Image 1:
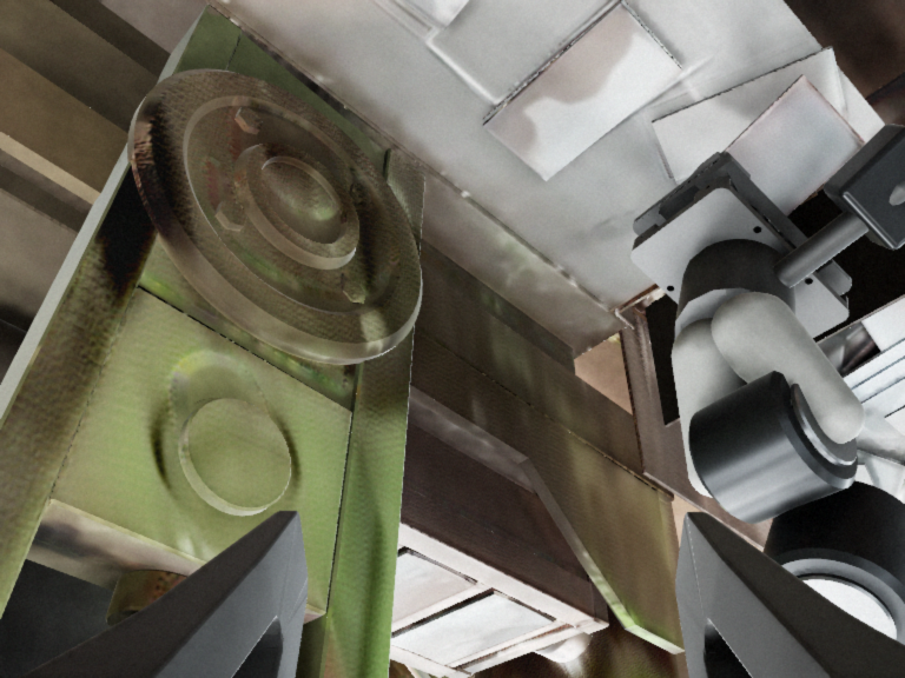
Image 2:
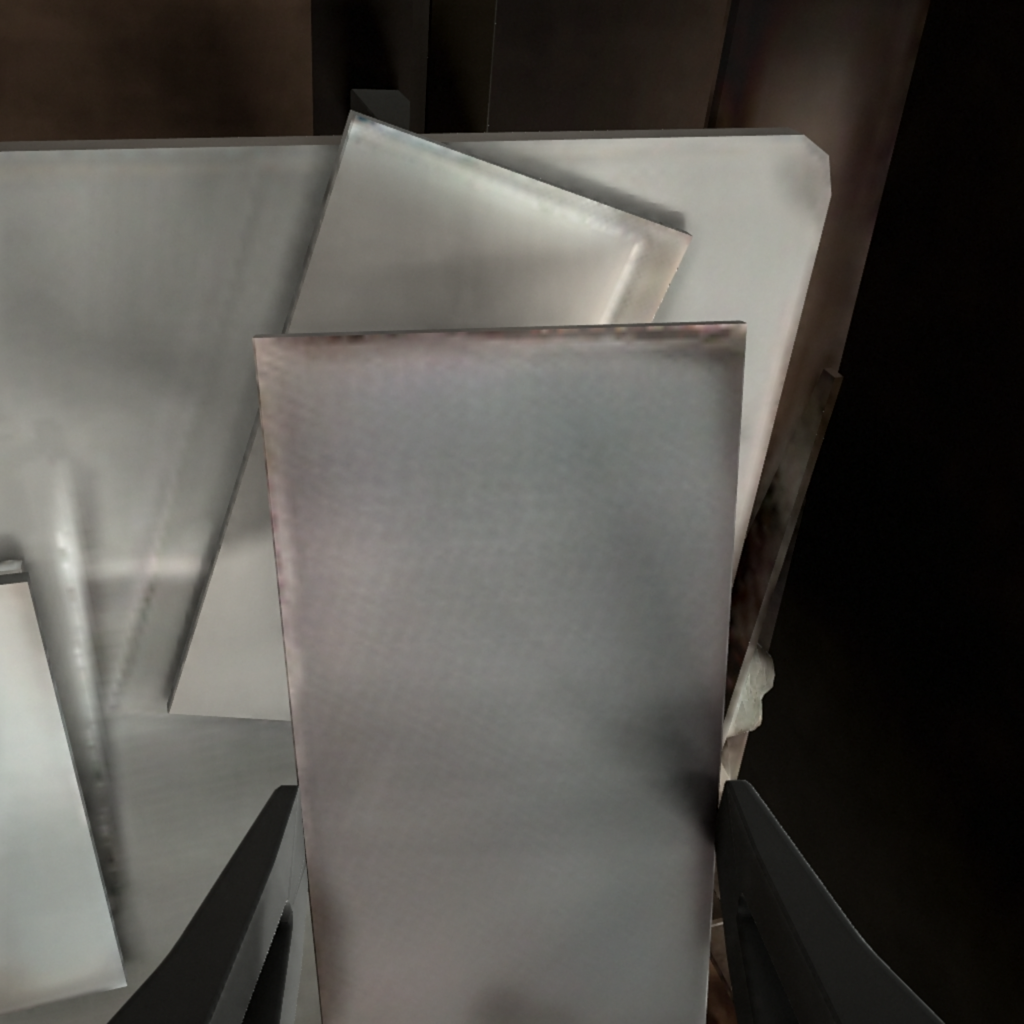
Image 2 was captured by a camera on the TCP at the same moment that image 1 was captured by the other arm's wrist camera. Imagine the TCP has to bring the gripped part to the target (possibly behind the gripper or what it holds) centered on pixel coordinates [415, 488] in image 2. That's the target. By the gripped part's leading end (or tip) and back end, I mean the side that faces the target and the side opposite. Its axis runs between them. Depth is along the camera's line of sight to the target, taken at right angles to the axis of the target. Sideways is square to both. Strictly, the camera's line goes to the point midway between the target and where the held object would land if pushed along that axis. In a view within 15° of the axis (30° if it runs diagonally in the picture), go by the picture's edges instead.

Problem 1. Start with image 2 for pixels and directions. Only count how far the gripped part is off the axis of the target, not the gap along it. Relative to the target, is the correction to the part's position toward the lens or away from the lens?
Toward the lens

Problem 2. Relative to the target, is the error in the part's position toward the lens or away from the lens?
Away from the lens

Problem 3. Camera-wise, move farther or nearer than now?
Nearer

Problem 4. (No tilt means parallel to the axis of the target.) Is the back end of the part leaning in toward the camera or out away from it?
toward

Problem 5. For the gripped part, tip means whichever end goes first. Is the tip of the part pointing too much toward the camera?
No

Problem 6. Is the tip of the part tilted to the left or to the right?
The tip is tilted to the right.

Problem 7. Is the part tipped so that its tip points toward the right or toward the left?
Its tip points toward the right.

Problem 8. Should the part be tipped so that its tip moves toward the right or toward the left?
Its tip should move toward the left.

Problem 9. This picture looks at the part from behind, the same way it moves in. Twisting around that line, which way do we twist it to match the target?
Clockwise.

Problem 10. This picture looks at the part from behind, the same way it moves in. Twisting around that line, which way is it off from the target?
Counterclockwise.

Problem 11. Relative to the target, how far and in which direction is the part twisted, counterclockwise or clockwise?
It's twisted 21° counterclockwise.
